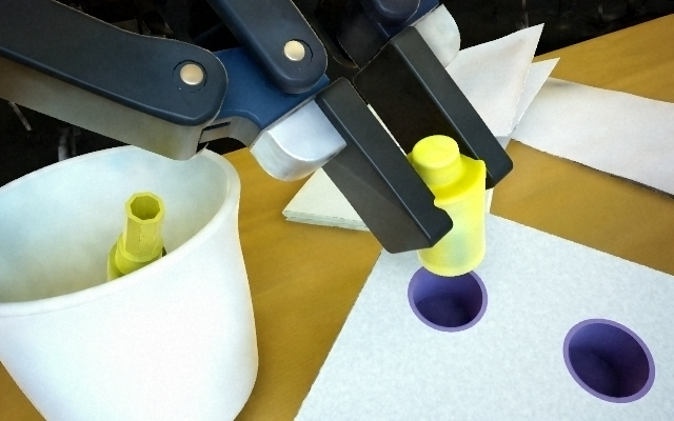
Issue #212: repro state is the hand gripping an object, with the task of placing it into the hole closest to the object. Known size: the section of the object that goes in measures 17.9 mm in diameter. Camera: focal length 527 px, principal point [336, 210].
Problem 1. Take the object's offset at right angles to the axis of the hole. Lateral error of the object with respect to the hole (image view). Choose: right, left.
Left
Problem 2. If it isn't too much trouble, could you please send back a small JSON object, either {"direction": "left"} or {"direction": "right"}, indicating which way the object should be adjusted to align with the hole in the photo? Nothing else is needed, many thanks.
{"direction": "right"}
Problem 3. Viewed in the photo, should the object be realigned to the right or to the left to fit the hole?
Right
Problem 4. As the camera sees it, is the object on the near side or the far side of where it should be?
the far side
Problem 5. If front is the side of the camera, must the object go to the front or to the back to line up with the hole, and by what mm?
To the front, 1 mm.
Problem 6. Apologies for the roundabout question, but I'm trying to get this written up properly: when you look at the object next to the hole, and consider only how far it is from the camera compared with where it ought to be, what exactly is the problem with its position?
It's too far from the camera
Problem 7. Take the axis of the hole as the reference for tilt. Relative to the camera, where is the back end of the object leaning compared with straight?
Away from the camera
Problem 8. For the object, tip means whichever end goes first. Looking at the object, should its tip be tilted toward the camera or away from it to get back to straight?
away
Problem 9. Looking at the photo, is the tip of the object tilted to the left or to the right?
To the right.
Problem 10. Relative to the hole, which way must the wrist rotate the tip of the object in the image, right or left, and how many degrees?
Left, 13 degrees
